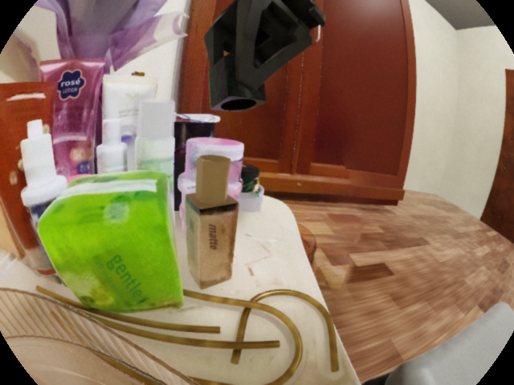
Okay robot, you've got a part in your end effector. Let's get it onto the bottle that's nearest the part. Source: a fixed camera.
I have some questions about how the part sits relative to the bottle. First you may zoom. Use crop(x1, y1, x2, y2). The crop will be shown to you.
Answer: crop(150, 30, 320, 200)
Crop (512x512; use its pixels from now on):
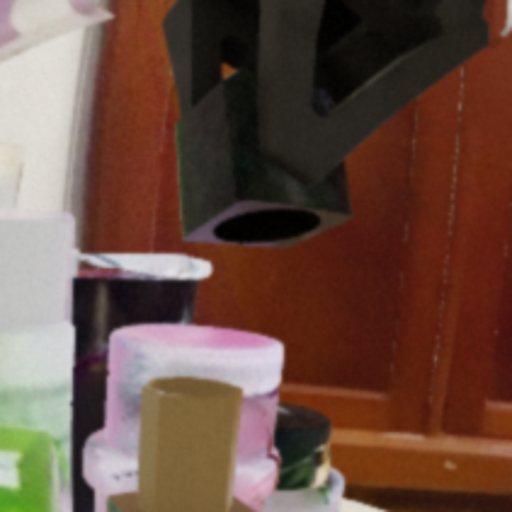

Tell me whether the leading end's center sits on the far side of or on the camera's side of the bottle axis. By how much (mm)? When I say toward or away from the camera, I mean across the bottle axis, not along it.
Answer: Can't tell exactly from this view: somewhere between 2.0 mm to the far side and 14.0 mm to the far side. I'd look again from closer, or from another side.

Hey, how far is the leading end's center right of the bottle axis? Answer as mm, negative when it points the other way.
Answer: +12.8

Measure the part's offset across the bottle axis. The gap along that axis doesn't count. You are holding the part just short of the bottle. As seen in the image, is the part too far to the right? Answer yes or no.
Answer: Yes

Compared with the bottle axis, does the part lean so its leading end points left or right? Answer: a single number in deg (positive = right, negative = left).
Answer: +12

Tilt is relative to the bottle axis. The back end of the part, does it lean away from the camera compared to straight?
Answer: Yes

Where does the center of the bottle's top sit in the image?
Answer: [193, 386]

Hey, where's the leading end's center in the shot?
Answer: [267, 227]

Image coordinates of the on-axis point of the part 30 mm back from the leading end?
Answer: [255, 116]

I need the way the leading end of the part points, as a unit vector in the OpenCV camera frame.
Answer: [0.11, 0.99, 0.13]

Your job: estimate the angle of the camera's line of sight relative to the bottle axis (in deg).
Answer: 78°

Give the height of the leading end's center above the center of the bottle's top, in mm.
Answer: 38.3 mm

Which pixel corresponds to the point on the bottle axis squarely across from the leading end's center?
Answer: [210, 219]

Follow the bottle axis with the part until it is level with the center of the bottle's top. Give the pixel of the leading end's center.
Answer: [247, 386]
